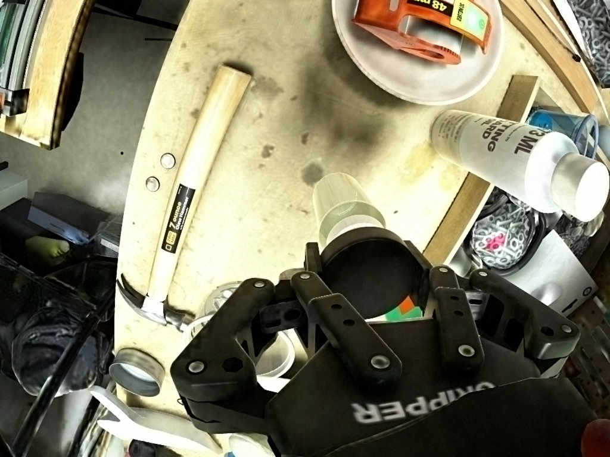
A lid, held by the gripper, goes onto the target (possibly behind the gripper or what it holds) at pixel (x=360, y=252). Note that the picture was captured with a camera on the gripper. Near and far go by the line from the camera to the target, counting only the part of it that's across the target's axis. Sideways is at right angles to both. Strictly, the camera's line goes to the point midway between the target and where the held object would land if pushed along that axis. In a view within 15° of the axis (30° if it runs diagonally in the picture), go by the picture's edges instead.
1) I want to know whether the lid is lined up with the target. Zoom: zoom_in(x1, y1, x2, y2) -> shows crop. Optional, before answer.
zoom_in(250, 150, 450, 350)
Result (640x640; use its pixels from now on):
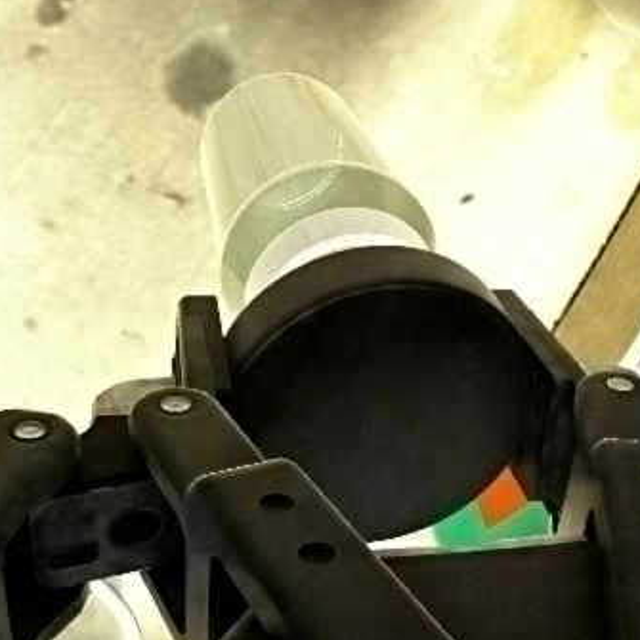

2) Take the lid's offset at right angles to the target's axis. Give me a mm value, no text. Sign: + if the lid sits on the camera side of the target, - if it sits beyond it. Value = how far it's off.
11

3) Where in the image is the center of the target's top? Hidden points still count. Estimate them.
(354, 327)

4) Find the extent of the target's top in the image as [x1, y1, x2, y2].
[251, 233, 453, 411]

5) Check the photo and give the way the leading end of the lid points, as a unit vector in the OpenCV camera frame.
[-0.05, -0.45, 0.89]

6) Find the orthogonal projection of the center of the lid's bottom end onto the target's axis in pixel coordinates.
(395, 428)

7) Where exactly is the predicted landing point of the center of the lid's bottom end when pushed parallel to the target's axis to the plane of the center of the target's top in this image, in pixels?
(327, 286)
